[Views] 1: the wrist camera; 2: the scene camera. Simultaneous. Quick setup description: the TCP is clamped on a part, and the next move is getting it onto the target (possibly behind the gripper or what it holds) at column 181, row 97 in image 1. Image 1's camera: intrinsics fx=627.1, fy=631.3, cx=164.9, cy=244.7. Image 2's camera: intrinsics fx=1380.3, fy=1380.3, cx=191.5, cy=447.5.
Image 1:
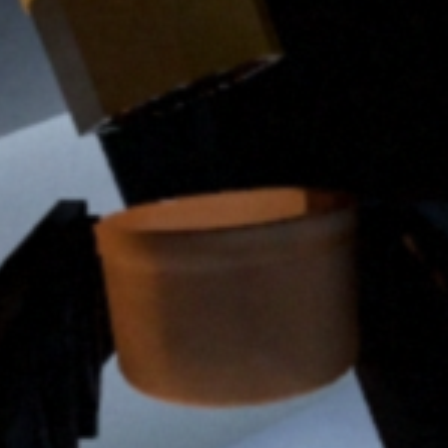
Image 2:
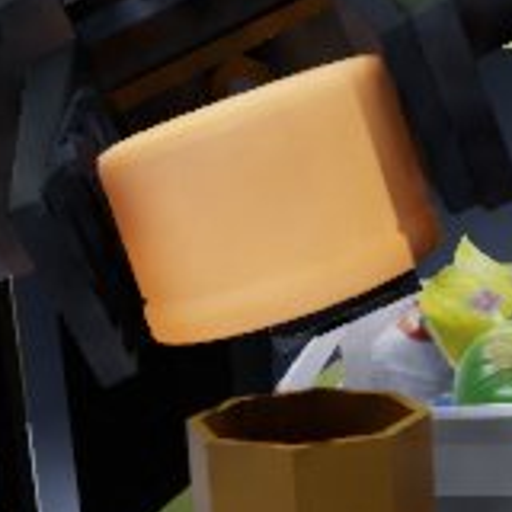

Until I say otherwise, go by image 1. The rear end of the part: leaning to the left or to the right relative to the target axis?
Left
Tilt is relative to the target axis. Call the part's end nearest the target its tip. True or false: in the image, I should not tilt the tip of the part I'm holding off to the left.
False
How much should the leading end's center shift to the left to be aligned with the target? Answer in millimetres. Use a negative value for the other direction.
0
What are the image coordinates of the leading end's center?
(221, 208)
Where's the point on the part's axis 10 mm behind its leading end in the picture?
(229, 288)
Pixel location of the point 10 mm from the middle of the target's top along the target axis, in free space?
(211, 178)
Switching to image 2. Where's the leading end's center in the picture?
(296, 284)
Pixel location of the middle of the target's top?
(305, 414)
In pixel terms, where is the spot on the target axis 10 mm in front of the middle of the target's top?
(299, 320)
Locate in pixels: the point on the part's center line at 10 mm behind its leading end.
(264, 191)
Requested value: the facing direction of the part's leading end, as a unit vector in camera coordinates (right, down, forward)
[0.34, 0.90, 0.27]
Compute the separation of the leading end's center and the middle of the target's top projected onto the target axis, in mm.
14 mm
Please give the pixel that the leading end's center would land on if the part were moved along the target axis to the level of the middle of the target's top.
(305, 415)
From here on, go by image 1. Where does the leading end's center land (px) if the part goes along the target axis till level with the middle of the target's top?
(181, 97)
